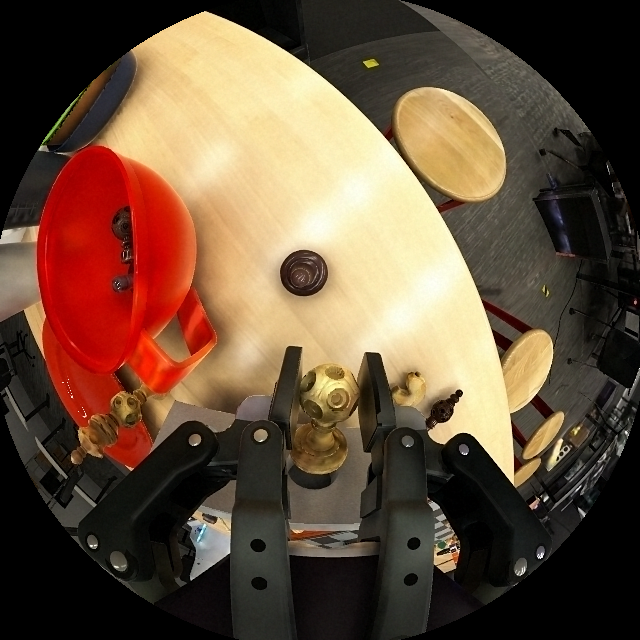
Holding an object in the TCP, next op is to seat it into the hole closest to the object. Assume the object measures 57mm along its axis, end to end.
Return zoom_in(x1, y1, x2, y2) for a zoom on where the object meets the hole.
zoom_in(240, 310, 410, 480)
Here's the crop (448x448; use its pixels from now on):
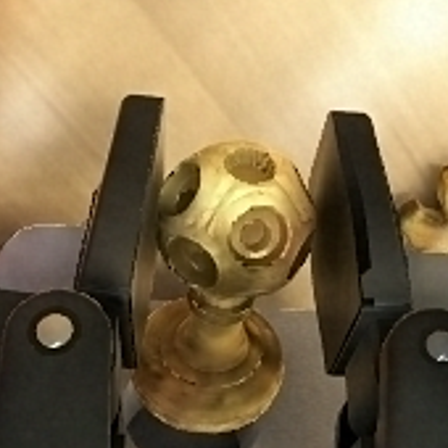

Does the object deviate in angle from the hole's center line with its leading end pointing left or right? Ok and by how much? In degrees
Right, 3°

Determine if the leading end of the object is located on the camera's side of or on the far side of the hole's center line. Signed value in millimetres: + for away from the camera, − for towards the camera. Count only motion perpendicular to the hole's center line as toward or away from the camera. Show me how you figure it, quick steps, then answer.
Leading end at [205, 372], hole at [194, 406]
Gap along the axis ≈ 19.6 mm
Pushed straight in, it lands at [194, 405]
Its miss has a component of 1.3 px away from the camera
Scale that way ≈ 3.68 px/mm
Offset = 1.3 / 3.68 = 0.4 mm
Final answer: 0.4

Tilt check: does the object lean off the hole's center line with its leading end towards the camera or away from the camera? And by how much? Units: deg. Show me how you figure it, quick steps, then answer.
If it were straight, the object would be seen about 26° from end-on
It's seen about 33° from end-on
Its rear end leans 33 - 26 = 7° away from the camera, so its leading end points towards the camera
Final answer: Towards, 7°
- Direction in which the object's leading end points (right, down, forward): [-0.12, 0.91, 0.41]
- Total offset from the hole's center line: 0.4 mm
